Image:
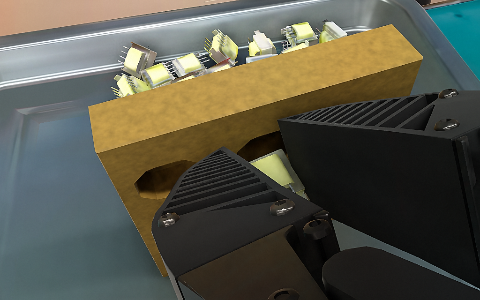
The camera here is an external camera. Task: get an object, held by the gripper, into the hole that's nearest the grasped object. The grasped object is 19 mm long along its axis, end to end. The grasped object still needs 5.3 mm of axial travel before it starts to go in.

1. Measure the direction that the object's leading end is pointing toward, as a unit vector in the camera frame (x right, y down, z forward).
[-0.43, -0.80, 0.42]
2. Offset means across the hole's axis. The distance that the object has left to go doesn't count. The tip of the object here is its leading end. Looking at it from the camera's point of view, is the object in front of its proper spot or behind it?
front
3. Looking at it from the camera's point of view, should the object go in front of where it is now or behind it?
behind
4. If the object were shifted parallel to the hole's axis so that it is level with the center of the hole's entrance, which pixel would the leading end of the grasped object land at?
[249, 150]
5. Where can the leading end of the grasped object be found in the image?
[254, 163]
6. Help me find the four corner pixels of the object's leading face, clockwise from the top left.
[228, 170], [281, 147], [279, 157], [228, 179]
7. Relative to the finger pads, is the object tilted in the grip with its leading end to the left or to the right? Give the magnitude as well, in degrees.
Can't tell exactly from this view: probably between 37 degrees left and 10 degrees right. I'd look again from closer, or from another side.
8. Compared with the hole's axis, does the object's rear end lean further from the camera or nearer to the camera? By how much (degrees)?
further, 12 degrees
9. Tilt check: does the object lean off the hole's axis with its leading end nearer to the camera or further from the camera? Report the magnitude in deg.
nearer, 12 degrees
